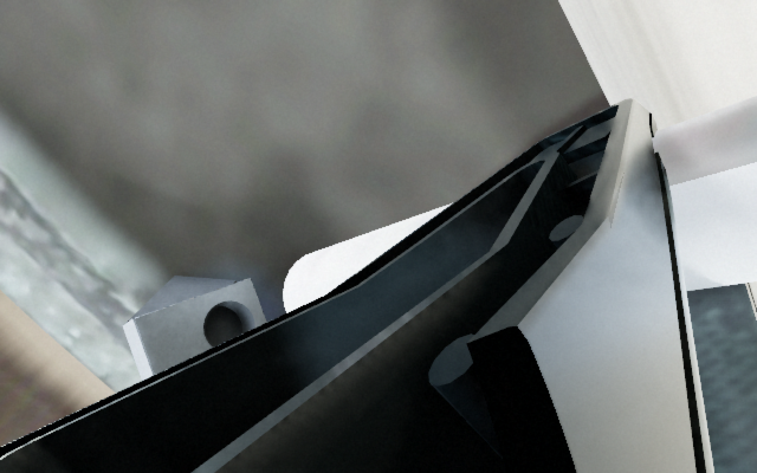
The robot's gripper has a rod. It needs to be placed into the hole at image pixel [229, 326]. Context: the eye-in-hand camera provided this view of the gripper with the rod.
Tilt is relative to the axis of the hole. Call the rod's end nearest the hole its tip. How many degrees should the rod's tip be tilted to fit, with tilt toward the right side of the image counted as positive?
-3°

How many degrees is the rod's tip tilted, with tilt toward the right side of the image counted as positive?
3°

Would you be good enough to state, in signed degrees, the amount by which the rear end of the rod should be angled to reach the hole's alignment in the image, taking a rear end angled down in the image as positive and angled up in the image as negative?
-3°

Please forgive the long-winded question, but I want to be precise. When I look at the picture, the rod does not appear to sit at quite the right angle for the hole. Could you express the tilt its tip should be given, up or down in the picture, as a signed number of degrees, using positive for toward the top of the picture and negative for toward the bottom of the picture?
-3°

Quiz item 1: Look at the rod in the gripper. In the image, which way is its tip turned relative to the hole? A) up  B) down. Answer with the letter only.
A

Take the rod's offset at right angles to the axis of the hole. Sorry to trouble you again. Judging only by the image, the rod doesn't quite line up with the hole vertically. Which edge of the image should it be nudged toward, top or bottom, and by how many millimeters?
Top, 6 mm

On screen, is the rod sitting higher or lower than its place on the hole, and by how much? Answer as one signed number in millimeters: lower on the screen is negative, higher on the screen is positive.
-6 mm

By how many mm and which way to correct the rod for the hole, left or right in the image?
17 mm right
